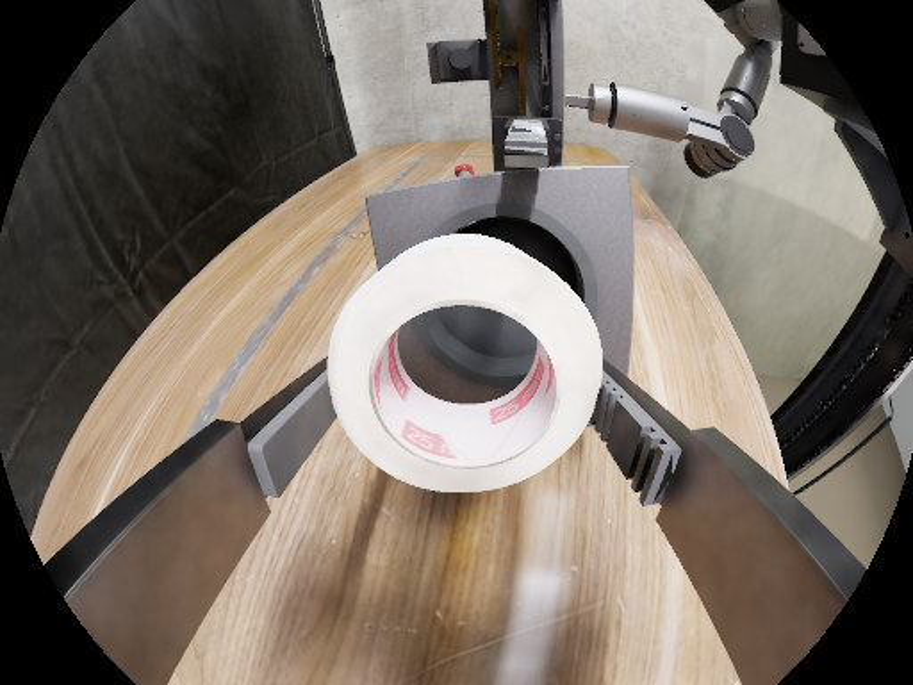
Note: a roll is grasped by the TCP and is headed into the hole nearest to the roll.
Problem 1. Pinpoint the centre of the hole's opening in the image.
x=500, y=302
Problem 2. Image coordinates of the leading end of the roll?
x=462, y=344
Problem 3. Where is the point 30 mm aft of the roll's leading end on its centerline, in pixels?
x=461, y=397
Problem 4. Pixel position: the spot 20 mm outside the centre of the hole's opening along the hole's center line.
x=496, y=318
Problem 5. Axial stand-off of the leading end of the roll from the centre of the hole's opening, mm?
33.9 mm
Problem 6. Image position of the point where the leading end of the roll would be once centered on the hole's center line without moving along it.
x=491, y=333
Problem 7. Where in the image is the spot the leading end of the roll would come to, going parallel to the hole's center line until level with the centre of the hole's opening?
x=478, y=310
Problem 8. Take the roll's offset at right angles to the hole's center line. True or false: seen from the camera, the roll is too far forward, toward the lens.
False
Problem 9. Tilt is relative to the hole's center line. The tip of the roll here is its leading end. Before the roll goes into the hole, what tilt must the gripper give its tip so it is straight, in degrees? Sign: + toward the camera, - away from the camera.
+3°
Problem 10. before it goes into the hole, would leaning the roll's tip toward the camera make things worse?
no
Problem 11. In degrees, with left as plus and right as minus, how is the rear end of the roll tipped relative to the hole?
-9°
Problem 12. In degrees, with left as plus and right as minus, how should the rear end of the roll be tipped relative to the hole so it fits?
+9°
